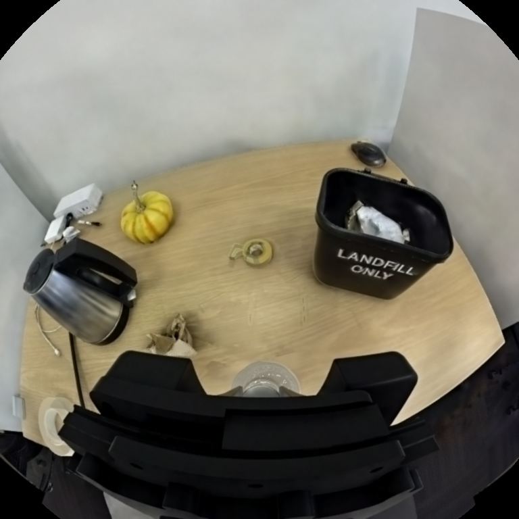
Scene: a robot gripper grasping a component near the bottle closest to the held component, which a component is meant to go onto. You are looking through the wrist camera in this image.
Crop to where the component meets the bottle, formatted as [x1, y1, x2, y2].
[210, 350, 310, 450]
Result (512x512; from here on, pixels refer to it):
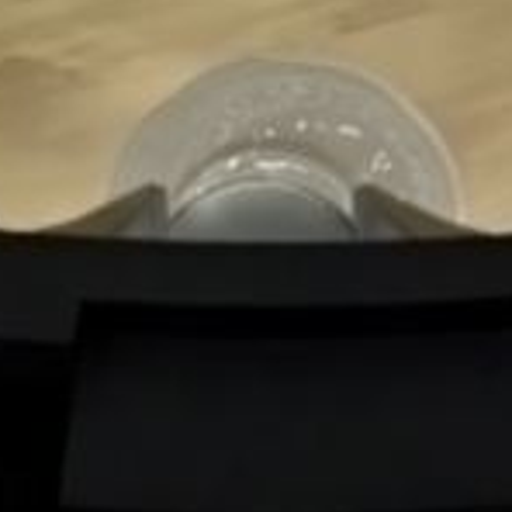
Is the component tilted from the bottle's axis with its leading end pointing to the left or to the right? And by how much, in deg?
Hard to tell from this view: somewhere between 24 degrees left and 17 degrees right. I'd look again from closer, or from another side.
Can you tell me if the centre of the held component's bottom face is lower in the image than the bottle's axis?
yes
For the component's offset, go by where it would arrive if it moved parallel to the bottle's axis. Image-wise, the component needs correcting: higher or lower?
Higher
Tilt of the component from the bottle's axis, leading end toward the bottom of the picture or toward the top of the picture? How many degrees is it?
Hard to tell from this view: somewhere between 24 degrees up and 17 degrees down. A closer look or another angle would help.
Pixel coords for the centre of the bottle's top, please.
(260, 241)
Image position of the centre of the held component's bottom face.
(259, 279)
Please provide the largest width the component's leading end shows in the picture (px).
219 px
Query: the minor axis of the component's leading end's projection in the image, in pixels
203 px
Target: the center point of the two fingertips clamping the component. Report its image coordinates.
(251, 209)
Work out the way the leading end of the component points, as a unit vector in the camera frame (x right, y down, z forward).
[0.01, 0.53, 0.85]
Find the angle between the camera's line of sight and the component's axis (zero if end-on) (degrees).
5 degrees
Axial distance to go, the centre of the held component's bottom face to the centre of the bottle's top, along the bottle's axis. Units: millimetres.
Unclear when looking along the axis: roughly 0 to 8 mm. A look from the side would help.
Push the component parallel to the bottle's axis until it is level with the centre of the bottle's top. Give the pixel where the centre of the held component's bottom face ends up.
(260, 278)
